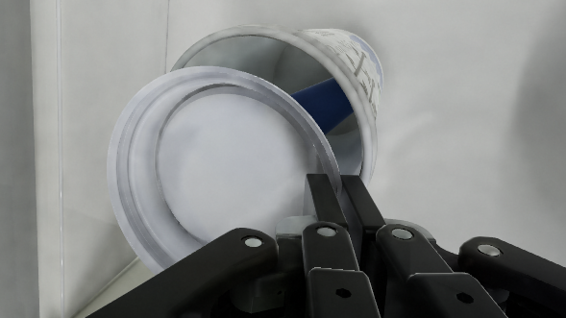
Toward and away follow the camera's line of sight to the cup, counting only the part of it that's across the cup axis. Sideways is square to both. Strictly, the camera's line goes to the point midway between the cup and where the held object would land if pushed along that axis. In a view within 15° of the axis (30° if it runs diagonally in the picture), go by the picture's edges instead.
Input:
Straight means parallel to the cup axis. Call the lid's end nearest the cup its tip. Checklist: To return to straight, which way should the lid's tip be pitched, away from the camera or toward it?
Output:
The tip should be pitched 4.0° toward the camera.
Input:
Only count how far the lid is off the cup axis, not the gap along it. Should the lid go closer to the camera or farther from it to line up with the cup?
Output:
Closer
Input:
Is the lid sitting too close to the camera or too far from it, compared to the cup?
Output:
Too far
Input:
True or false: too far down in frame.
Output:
True
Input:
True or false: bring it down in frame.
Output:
False
